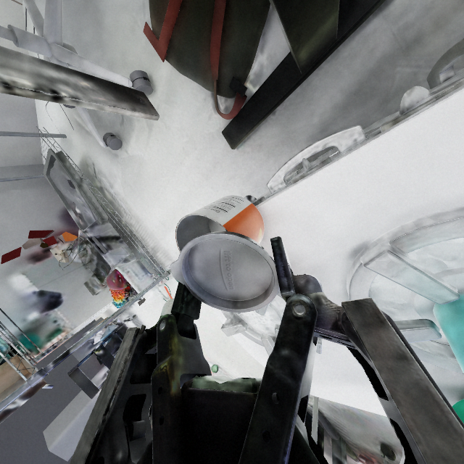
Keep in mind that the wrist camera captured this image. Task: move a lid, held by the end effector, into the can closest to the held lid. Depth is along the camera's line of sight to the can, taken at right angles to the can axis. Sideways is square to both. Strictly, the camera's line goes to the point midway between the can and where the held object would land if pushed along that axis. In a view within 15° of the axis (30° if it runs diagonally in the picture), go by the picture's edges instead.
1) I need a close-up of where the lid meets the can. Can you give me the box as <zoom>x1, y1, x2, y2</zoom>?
<zoom>140, 130, 380, 370</zoom>
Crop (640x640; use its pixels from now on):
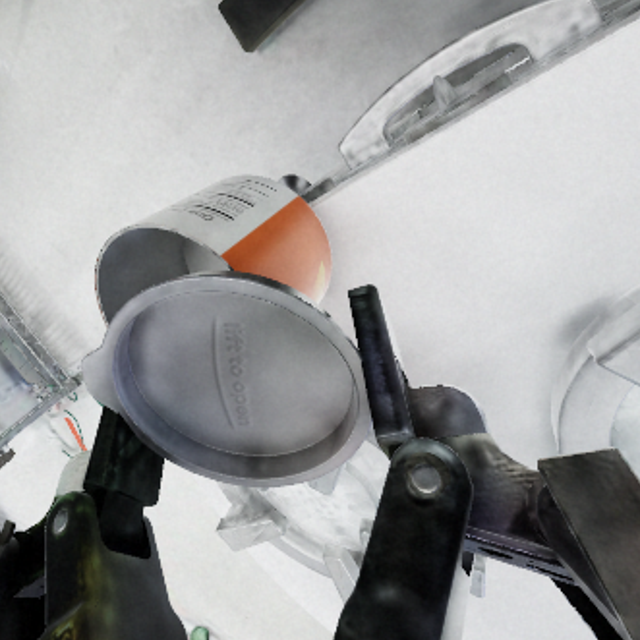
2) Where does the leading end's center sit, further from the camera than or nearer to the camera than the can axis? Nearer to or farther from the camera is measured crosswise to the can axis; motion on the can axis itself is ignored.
Nearer
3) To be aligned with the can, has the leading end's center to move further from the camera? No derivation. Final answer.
Yes
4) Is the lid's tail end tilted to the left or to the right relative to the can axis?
Right
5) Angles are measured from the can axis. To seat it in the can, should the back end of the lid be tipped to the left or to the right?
left
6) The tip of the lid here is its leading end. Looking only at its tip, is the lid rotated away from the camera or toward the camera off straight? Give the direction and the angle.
Away from the camera, 10°
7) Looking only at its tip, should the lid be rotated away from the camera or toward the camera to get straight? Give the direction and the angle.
Toward the camera, 10°
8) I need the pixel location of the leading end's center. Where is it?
(236, 374)
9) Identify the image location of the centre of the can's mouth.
(175, 323)
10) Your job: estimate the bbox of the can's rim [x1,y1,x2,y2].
[97, 227, 266, 402]
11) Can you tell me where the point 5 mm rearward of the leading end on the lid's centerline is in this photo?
(232, 388)
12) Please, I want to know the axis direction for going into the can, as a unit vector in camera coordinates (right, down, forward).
[0.46, -0.43, 0.77]
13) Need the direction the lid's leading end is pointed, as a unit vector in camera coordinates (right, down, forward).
[0.19, -0.48, 0.86]
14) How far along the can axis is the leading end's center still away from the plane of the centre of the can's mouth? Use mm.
11.8 mm
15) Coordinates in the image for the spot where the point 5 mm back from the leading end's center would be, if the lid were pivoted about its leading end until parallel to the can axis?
(227, 387)
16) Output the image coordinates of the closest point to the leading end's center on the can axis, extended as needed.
(150, 345)
